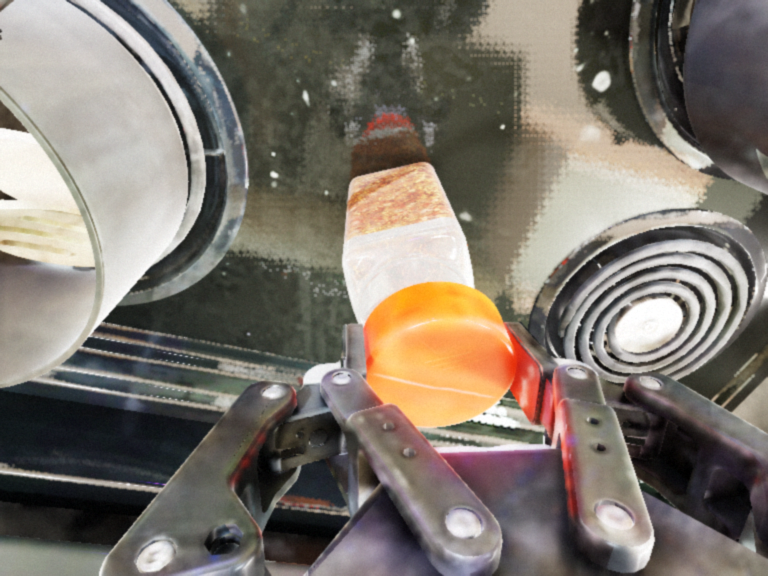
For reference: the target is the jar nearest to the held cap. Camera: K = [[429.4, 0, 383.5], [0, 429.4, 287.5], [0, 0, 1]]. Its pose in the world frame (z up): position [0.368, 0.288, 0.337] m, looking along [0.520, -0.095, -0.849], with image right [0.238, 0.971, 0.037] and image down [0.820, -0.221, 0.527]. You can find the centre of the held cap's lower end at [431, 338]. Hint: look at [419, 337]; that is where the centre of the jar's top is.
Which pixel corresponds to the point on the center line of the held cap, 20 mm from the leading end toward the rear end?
[439, 376]

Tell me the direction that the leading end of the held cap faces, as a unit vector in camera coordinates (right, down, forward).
[-0.07, -0.58, 0.81]

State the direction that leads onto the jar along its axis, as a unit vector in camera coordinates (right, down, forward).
[-0.04, -0.53, 0.85]

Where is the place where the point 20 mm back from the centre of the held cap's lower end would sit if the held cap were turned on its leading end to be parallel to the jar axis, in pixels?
[438, 373]

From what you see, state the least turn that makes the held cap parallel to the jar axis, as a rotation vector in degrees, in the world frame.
[1, -4, 0]

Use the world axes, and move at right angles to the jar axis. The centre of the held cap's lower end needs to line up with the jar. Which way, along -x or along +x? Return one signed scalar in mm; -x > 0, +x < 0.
-3.3

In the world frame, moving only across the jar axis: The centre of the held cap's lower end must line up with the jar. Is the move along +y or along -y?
-y

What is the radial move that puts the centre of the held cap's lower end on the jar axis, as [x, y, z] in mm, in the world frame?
[3.3, -4.6, 0.0]

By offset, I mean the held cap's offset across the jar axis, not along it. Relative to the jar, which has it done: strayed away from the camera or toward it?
toward

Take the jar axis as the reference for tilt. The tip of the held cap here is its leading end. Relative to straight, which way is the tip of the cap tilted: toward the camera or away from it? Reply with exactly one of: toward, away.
toward

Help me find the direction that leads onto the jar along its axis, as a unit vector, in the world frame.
[0.00, 0.00, -1.00]
